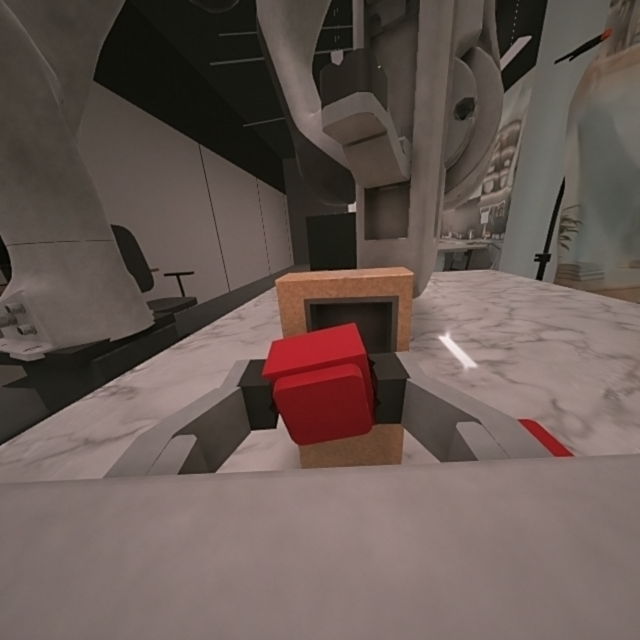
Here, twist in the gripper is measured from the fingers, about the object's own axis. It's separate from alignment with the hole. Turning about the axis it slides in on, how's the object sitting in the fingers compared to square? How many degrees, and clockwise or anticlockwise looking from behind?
10.6 degrees anticlockwise
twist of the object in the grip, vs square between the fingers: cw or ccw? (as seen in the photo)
ccw
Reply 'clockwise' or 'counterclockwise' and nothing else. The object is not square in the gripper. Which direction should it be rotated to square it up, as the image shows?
clockwise
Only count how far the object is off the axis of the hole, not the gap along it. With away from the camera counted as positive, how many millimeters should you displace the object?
-6.8 mm
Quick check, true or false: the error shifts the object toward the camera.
False
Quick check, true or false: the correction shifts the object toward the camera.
True
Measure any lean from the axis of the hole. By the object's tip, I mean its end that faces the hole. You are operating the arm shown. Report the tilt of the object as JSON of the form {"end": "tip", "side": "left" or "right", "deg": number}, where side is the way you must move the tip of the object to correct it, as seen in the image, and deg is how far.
{"end": "tip", "side": "right", "deg": 10.8}
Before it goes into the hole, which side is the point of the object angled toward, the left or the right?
It's angled toward the left.
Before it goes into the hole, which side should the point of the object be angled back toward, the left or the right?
It should be angled back toward the right.
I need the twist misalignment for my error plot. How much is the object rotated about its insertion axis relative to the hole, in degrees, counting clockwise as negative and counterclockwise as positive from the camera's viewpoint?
8.7°
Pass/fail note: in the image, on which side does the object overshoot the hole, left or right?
Left
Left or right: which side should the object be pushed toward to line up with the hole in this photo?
right
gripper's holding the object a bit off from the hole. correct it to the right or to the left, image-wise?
to the right
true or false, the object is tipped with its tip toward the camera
true
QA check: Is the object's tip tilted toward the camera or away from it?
The tip is tilted 5.6° toward the camera.
